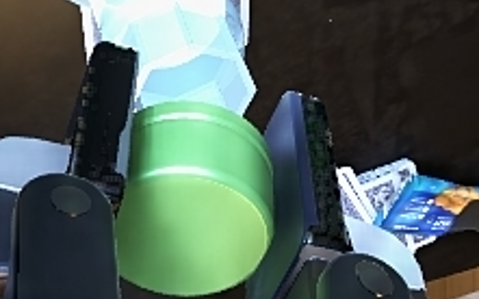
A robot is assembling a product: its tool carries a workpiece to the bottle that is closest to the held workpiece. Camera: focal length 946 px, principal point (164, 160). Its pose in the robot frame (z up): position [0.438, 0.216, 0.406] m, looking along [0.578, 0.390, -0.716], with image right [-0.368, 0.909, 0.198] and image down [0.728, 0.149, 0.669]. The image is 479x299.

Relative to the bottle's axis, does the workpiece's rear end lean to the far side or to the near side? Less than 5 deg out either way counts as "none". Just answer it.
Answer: near side
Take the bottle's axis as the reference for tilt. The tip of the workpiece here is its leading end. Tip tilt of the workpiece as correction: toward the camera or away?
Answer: As correction, the tip should be tilted 6° toward the camera.
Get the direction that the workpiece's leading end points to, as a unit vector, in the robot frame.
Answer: [-0.06, 0.25, -0.97]
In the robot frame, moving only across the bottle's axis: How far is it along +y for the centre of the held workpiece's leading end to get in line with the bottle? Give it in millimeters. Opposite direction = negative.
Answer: 1.0
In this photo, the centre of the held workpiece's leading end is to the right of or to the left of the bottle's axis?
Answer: left
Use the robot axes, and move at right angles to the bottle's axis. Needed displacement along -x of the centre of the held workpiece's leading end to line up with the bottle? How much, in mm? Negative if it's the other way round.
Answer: 5.8
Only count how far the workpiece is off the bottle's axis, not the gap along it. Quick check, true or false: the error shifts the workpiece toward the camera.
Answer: False
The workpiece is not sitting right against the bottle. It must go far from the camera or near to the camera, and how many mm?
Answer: Near to the camera, by 4.1 mm.
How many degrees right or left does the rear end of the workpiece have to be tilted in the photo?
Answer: 14° right.
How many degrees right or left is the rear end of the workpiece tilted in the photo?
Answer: 14° left.
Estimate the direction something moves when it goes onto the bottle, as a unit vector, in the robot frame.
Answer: [0.00, 0.00, -1.00]
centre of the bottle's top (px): (191, 98)
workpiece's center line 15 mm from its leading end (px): (182, 233)
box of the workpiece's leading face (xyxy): [102, 99, 272, 228]
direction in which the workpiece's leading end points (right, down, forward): [0.06, -0.65, 0.76]
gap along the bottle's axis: 11.2 mm
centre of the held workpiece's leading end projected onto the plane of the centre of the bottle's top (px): (172, 123)
